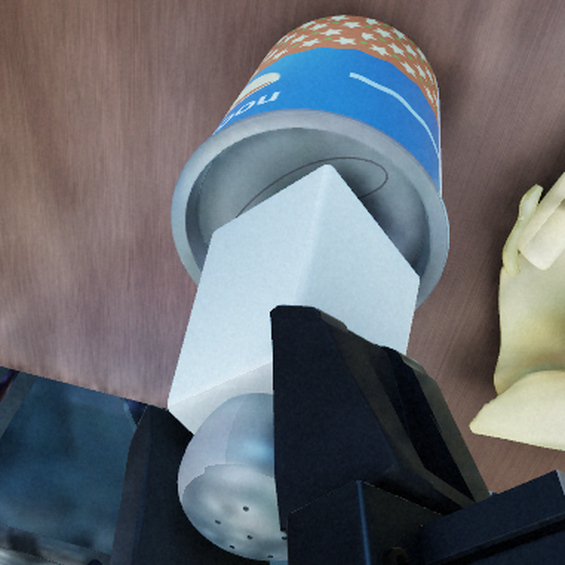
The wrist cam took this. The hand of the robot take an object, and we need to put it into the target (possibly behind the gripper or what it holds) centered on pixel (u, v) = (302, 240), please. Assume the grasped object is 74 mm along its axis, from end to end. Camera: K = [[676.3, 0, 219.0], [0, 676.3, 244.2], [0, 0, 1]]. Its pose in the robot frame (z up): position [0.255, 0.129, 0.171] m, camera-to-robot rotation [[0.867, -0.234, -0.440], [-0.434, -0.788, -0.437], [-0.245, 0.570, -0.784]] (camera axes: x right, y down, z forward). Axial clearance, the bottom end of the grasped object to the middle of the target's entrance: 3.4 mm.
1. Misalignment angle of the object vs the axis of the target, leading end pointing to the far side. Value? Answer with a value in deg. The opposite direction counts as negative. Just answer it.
+1.0
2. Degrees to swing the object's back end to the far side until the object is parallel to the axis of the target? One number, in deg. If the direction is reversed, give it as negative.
+1.0
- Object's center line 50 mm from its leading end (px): (276, 414)
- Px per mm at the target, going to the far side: 3.4
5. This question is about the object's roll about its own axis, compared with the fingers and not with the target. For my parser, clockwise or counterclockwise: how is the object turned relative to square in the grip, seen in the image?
clockwise
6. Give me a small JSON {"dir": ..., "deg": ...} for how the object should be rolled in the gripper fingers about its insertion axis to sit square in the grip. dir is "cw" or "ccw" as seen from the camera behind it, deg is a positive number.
{"dir": "ccw", "deg": 11.2}
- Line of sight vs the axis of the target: 35.7°
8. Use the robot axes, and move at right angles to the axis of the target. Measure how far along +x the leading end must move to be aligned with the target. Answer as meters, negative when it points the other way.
-0.0026
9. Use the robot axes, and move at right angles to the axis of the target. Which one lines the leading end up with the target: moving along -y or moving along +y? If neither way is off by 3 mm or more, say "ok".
ok
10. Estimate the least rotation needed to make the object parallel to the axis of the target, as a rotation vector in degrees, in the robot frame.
[1, 0, 0]
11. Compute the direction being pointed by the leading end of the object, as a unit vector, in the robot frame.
[-0.01, -0.02, -1.00]
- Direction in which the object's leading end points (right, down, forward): [0.25, -0.56, 0.79]
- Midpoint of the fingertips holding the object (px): (270, 376)
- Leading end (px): (314, 254)
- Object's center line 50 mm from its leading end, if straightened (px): (276, 417)
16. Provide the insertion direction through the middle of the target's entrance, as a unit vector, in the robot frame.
[0.00, 0.00, -1.00]
